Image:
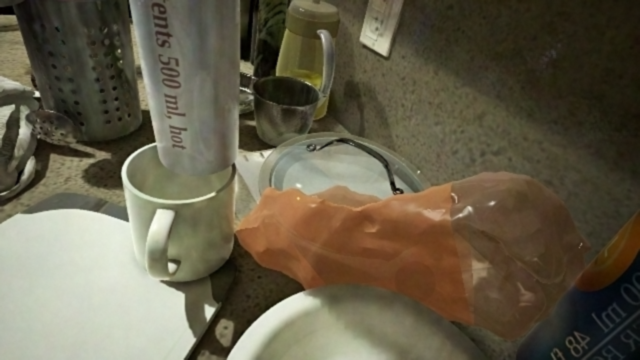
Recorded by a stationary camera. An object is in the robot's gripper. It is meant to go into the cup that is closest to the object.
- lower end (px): [199, 151]
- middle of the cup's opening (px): [181, 167]
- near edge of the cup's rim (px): [181, 200]
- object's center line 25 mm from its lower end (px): [197, 128]
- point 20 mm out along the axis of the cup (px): [180, 148]
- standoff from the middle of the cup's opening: 3.3 mm
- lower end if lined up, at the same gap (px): [181, 164]

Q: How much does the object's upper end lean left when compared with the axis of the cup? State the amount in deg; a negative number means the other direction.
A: 3

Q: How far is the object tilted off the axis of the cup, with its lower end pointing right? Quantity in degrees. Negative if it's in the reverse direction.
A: 3

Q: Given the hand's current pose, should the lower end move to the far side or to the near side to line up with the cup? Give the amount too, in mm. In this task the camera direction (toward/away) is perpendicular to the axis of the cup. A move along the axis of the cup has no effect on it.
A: 19.4 mm to the near side

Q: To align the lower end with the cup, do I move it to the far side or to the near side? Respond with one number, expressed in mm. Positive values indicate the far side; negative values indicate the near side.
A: -19.4

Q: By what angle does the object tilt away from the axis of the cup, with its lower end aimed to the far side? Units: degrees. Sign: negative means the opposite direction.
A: 3
